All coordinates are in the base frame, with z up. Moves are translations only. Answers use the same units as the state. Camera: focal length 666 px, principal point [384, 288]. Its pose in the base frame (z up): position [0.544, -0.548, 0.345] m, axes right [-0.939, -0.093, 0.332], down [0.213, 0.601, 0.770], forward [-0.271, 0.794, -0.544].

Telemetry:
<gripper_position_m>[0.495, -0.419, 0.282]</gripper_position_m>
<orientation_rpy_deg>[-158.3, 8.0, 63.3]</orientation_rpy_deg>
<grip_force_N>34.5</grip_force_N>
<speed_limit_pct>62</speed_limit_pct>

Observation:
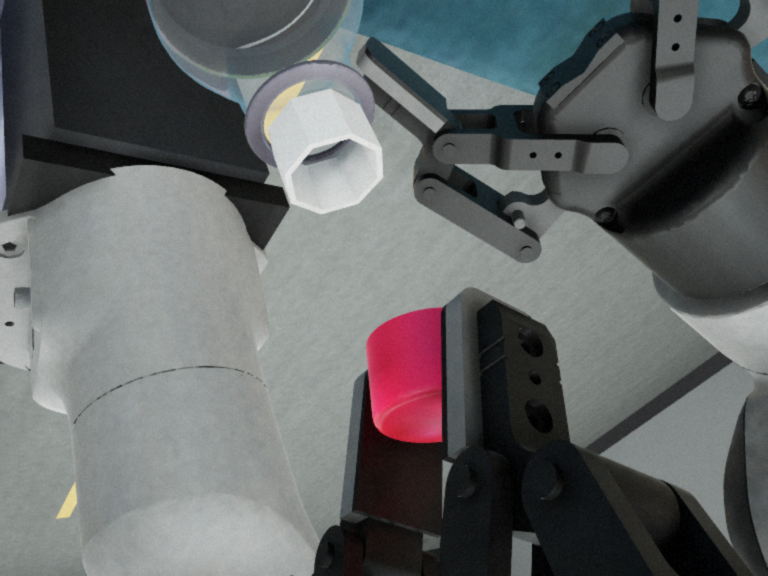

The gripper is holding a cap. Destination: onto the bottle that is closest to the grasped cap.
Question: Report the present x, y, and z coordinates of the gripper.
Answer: [0.495, -0.419, 0.282]
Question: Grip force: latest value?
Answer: 34.5 N
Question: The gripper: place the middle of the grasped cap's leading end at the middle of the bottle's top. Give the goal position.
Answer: [0.508, -0.440, 0.246]
